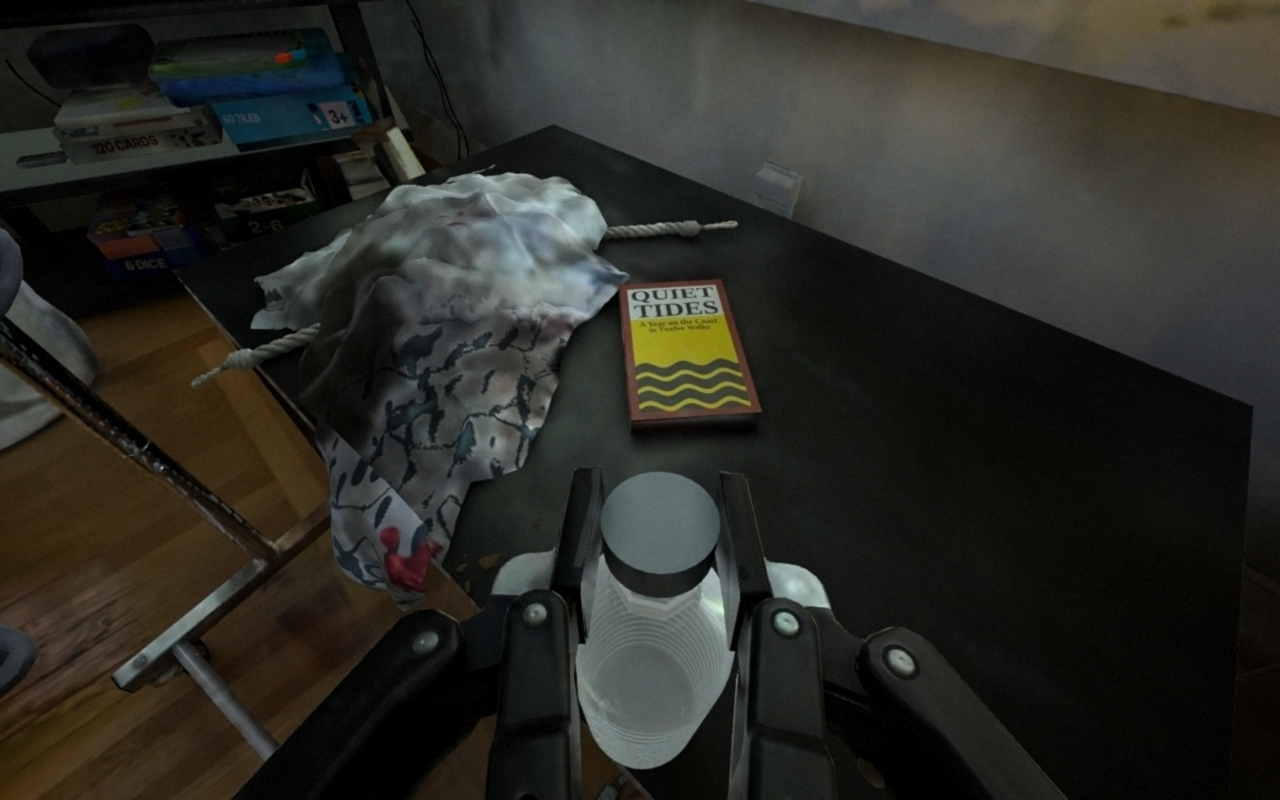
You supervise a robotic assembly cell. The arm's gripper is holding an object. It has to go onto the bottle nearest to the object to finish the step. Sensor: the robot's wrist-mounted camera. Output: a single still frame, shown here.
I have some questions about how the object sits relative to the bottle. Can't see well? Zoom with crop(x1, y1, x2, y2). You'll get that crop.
crop(550, 480, 730, 660)
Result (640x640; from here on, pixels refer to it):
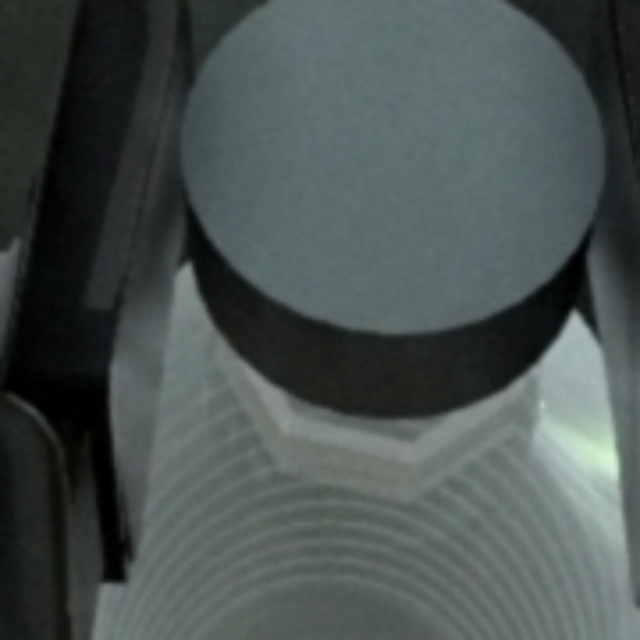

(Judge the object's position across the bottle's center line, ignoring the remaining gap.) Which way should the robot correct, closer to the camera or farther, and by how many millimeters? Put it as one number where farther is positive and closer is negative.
-3.8 mm

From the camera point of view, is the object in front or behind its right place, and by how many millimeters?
Behind, 3.8 mm

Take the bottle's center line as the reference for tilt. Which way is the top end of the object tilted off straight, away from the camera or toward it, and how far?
Away from the camera, 6 degrees
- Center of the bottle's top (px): [381, 294]
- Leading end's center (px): [386, 228]
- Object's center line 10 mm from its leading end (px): [391, 152]
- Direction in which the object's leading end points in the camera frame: [0.00, 0.73, 0.68]
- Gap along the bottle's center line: 3.3 mm
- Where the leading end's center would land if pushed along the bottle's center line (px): [384, 247]
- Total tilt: 6°
